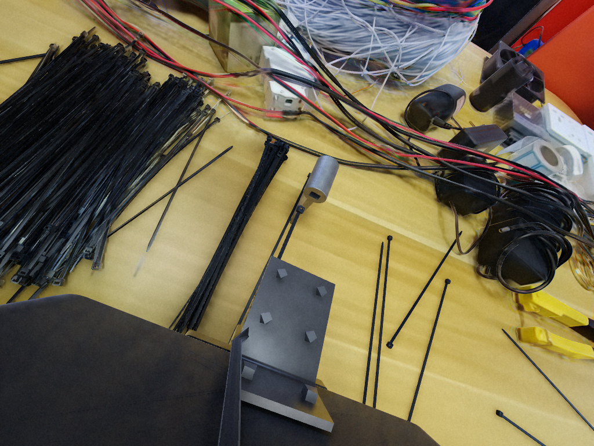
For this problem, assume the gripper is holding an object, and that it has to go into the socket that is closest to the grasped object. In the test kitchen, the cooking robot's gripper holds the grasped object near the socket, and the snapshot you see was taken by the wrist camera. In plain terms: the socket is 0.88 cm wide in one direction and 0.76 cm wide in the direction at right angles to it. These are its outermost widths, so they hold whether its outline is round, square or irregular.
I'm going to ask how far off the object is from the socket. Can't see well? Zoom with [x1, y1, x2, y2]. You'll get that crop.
[260, 140, 360, 240]
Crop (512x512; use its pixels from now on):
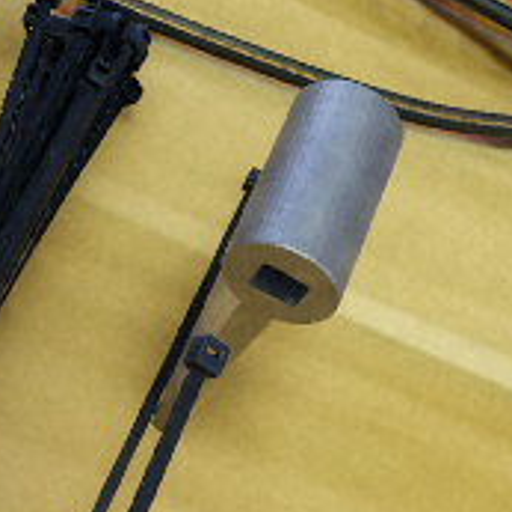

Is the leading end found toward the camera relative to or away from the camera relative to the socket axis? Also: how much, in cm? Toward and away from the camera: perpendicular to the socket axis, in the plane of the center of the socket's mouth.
Toward, 1.02 cm

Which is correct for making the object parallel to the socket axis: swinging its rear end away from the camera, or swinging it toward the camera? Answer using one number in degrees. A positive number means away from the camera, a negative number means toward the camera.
-8

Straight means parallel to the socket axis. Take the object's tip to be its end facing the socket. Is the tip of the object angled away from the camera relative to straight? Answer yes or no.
no

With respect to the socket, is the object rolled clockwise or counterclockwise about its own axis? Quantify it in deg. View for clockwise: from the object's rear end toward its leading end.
Can't tell exactly from this view: probably between 33° clockwise and 6° counterclockwise. I'd look again from closer, or from another side.

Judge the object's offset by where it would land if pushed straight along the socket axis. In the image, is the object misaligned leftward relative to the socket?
Yes

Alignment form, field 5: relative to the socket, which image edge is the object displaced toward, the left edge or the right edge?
Left edge

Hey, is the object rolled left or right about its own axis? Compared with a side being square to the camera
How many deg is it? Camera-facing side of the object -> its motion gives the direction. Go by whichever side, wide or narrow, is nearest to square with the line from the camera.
Can't tell exactly from this view: probably between 21° right and 60° right. I'd look again from closer, or from another side.

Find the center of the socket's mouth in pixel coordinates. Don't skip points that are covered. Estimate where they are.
(279, 285)

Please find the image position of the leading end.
(213, 341)

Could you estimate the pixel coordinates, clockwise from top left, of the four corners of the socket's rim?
(264, 262), (311, 287), (293, 308), (247, 283)

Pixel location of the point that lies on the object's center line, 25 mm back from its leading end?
(150, 490)

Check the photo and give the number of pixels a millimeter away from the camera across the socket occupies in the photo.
3.5

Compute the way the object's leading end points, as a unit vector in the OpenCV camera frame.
[0.37, -0.87, 0.32]

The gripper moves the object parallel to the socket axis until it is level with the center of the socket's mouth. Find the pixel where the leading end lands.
(259, 236)
